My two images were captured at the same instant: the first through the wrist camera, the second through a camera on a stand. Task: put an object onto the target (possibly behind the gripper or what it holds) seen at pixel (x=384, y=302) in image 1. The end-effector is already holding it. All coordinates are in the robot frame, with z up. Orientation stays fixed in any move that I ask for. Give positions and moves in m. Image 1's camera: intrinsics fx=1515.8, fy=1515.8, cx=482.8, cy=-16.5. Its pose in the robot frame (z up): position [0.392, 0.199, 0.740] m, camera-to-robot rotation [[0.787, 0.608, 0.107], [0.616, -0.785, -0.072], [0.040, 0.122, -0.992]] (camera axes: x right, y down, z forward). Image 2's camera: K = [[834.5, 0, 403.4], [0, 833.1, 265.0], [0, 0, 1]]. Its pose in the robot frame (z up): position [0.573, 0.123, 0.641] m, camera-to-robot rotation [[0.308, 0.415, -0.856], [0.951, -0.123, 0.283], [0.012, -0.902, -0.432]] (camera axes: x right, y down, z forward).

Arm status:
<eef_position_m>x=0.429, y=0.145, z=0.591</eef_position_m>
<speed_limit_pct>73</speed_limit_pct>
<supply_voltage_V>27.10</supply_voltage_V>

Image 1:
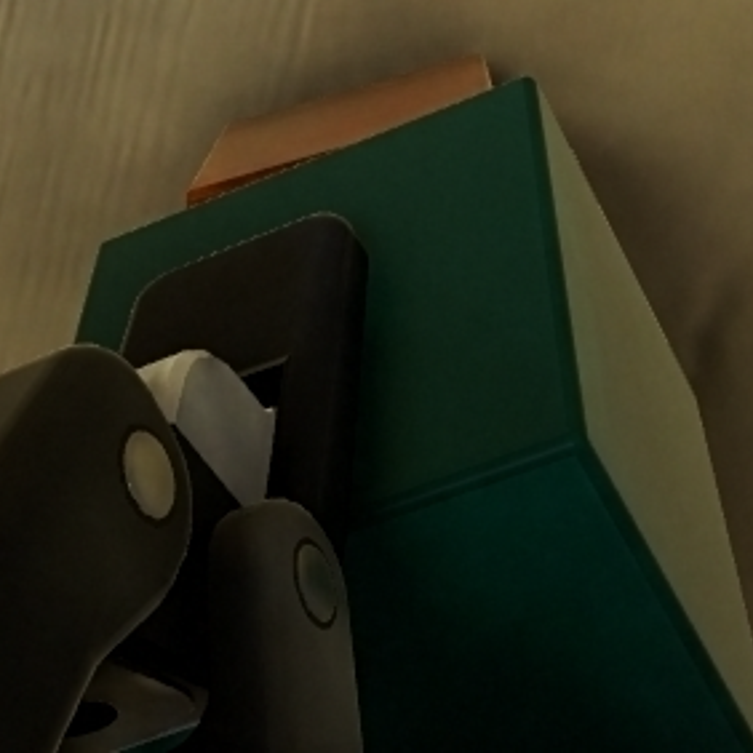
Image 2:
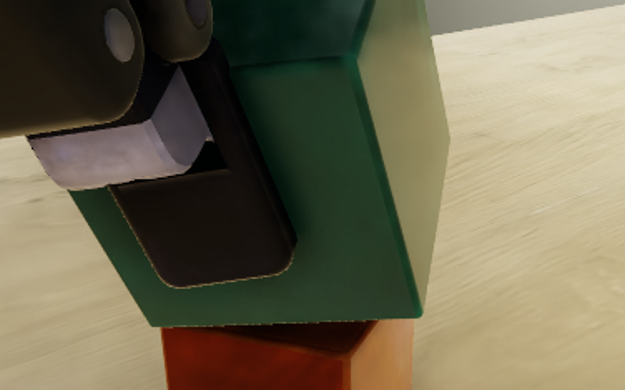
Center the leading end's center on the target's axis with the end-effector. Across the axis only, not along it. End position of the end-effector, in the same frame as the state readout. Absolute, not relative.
x=0.428, y=0.141, z=0.591

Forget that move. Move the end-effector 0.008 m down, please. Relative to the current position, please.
x=0.000, y=0.000, z=-0.008
